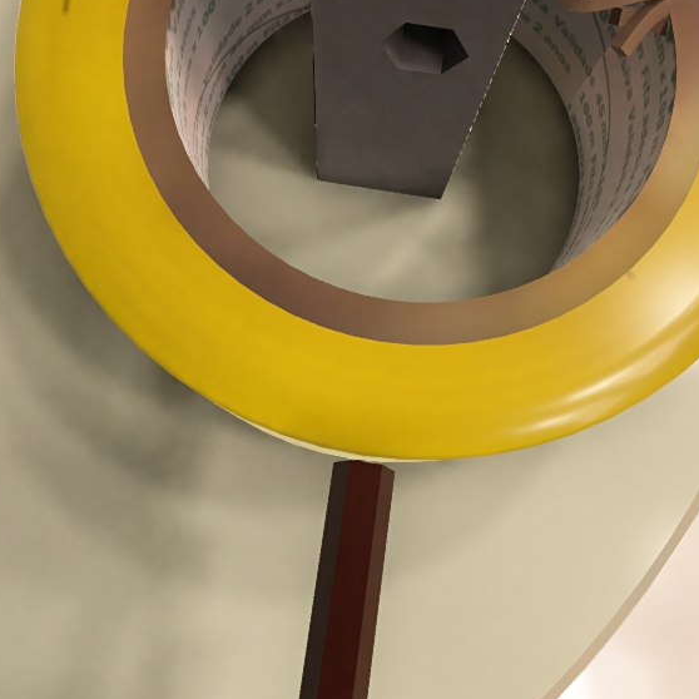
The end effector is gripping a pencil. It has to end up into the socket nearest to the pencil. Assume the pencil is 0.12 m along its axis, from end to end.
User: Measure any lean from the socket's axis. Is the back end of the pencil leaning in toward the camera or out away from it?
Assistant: toward
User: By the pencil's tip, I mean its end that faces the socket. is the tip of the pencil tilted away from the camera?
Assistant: yes
